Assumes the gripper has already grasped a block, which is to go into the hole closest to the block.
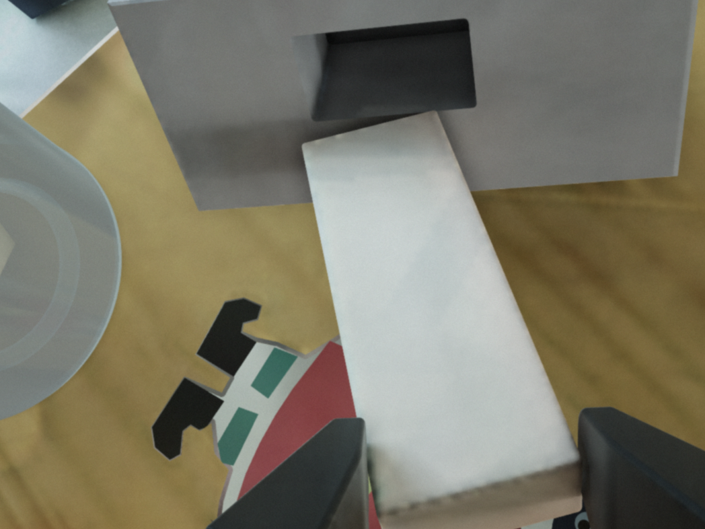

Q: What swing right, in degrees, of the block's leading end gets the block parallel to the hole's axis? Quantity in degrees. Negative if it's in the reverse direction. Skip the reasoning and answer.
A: 14
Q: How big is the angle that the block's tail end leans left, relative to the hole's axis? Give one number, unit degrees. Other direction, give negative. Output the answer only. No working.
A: -14
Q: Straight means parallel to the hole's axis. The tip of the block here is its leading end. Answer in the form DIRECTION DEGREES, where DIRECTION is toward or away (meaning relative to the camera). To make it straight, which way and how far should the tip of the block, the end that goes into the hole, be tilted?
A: toward 4
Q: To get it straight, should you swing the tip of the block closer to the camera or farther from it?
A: closer
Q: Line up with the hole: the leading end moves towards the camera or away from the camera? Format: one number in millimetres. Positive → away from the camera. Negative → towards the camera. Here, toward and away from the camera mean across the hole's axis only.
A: -15
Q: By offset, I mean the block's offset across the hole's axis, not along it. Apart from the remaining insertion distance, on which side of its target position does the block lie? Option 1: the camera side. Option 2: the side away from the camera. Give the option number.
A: 2
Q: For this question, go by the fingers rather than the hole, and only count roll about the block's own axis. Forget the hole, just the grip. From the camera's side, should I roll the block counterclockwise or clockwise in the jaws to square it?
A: clockwise
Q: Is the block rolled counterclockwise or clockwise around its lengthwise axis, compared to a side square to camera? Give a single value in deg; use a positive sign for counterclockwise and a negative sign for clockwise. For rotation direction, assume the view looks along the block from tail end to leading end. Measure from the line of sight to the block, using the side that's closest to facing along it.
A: -4
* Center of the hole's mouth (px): [385, 73]
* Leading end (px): [374, 152]
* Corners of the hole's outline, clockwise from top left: [288, 36], [468, 17], [477, 107], [312, 122]
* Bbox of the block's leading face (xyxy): [300, 108, 443, 195]
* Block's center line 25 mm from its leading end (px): [401, 241]
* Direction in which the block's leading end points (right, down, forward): [-0.20, -0.67, 0.71]
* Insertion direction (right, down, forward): [0.06, -0.71, 0.70]
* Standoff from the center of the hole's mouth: 5 mm
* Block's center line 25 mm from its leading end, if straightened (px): [363, 247]
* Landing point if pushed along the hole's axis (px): [376, 137]
